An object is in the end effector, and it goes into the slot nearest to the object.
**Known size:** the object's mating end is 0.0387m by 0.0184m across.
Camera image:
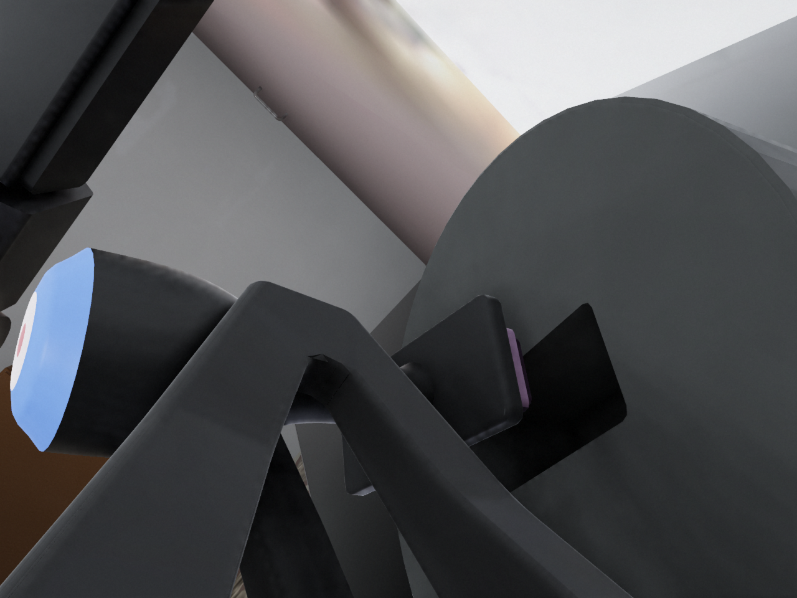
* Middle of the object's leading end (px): (451, 409)
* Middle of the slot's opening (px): (528, 414)
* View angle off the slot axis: 53 degrees
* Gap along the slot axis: 13 mm
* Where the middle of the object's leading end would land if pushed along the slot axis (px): (518, 415)
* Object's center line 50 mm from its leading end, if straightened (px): (108, 377)
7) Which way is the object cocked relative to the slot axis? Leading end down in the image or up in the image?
Down
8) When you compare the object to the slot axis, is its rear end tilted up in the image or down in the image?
Up
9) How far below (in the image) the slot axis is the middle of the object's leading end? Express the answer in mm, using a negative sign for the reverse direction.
0
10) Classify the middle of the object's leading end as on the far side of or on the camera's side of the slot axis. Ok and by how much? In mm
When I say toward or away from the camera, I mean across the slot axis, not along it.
Far side, 3 mm
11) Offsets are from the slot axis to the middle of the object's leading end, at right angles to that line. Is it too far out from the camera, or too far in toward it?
Too far out from the camera, 3 mm.
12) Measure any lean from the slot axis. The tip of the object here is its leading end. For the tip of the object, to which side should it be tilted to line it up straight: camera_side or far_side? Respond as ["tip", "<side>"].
["tip", "camera_side"]
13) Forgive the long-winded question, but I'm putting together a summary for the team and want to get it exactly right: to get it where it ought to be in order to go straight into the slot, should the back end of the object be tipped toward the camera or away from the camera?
Away
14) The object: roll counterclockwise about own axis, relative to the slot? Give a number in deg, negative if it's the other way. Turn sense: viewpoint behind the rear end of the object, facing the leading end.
-5
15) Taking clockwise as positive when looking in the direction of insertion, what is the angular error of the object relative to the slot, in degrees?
5°
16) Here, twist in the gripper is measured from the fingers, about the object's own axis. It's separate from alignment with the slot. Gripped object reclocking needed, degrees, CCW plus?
+20°
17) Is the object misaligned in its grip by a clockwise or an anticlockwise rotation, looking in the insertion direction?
Clockwise
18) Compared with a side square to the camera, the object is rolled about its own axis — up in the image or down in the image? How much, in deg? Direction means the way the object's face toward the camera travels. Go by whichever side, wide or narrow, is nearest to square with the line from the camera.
Up, 26 degrees
